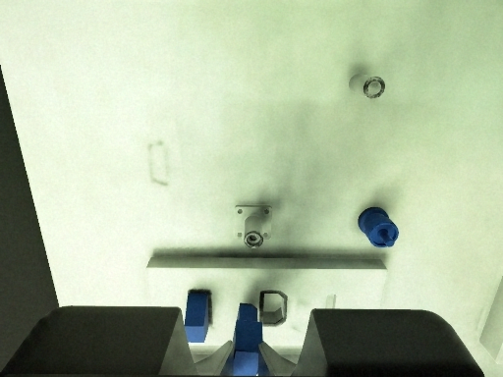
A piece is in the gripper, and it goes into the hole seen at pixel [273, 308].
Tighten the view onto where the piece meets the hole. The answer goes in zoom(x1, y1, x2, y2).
zoom(180, 267, 290, 377)
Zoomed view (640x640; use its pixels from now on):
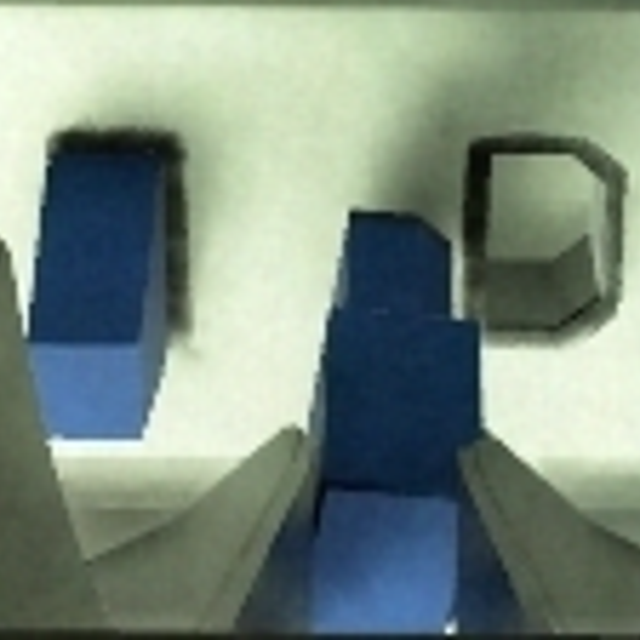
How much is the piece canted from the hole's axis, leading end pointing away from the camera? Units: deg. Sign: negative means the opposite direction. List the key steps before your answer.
Leading end at [389, 284]
20 mm back along its center line: [385, 509]
If it were straight, that would be at [390, 479]
The difference has a component of 33.1 px away from the camera
At about 9.9 px/mm, that's 33.1 / 9.9 = 3.3 mm
Its back end leans asin(3.3 / 20) = 9° that way, so its leading end points toward the camera
So: -9
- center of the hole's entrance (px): [545, 243]
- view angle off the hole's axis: 42°
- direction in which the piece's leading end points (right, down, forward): [0.00, -0.52, 0.85]
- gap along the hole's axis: 4.8 mm
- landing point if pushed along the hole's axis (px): [389, 244]
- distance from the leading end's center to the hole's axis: 13.6 mm
